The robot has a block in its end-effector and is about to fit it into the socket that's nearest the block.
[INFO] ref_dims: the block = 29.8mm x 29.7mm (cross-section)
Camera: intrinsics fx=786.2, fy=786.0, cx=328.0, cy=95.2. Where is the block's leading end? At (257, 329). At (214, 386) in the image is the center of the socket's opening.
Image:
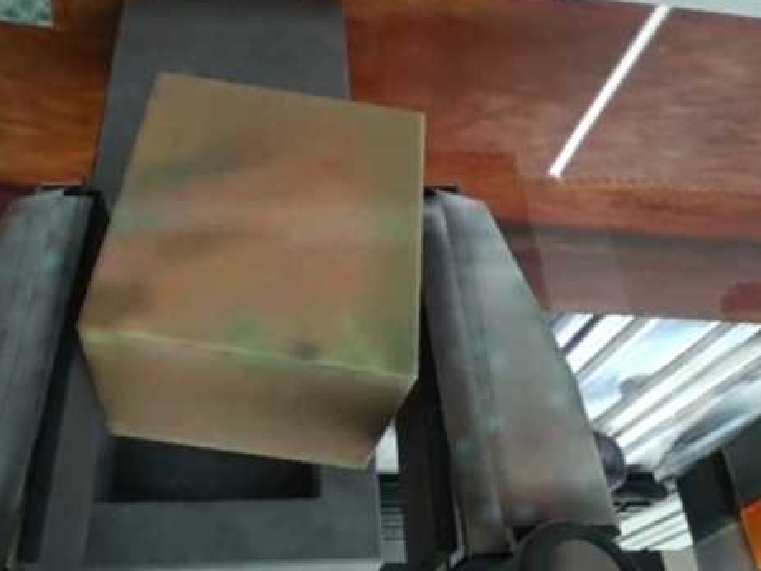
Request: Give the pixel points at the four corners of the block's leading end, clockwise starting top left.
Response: (168, 211), (380, 242), (365, 471), (107, 434)
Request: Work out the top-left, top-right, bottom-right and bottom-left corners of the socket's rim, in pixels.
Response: (122, 289), (315, 290), (321, 498), (92, 503)
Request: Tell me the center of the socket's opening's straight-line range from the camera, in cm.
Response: 13.0 cm
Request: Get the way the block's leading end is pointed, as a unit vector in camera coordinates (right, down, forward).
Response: [-0.12, 0.63, 0.77]
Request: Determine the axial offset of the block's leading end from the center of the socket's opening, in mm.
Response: 27 mm
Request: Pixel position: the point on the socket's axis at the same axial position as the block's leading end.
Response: (210, 311)
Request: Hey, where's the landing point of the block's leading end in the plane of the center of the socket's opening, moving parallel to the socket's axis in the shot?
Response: (253, 402)
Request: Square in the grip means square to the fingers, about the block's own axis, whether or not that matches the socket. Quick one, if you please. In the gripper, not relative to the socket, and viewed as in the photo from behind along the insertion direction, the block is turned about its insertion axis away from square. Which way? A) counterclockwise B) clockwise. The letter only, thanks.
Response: B
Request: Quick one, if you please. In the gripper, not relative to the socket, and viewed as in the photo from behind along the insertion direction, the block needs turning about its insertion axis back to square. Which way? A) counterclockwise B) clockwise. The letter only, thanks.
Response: A
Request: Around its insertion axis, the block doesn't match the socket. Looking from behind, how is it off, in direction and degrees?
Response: Clockwise by 8°
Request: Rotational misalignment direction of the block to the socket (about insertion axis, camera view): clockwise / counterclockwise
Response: clockwise
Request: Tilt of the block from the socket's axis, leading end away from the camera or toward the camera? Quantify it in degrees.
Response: Away, 1 deg
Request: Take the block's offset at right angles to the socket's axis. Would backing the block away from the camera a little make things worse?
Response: No
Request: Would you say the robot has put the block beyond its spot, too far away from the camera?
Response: No
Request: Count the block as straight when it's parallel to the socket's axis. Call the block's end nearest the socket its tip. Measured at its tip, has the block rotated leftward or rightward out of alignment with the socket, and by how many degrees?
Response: Leftward, 2°
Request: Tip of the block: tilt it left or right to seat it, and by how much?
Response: Right by 2°
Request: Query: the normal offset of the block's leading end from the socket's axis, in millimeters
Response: 7 mm
